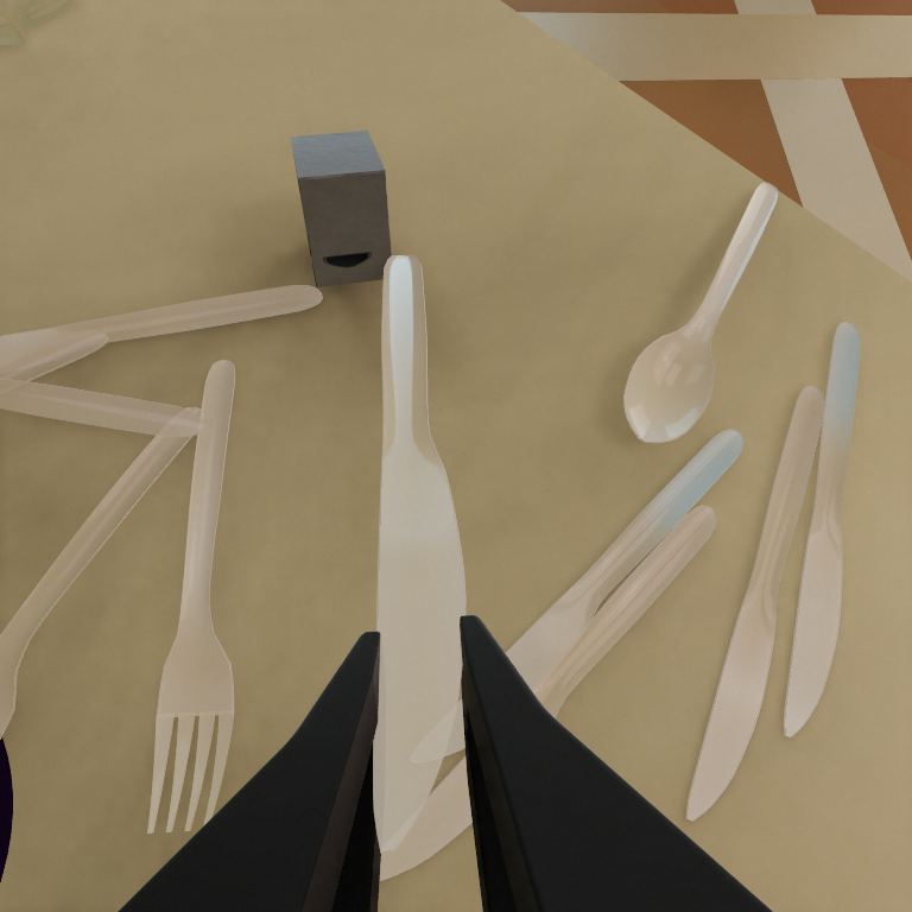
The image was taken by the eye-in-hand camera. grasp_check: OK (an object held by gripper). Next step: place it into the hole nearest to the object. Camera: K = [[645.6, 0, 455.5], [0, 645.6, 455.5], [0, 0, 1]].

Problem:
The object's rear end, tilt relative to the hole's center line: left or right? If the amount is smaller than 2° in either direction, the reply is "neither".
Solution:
Left
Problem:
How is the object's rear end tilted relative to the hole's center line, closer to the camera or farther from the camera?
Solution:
Closer
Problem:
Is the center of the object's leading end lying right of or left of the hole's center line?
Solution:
Right
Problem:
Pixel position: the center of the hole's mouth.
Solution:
[347, 260]
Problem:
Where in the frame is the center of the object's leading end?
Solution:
[402, 255]
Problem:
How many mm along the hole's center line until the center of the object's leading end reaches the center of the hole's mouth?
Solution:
1.1 mm
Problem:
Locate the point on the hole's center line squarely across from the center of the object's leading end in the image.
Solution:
[348, 262]
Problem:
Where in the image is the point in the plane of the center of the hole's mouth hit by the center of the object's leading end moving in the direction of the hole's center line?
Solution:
[402, 254]
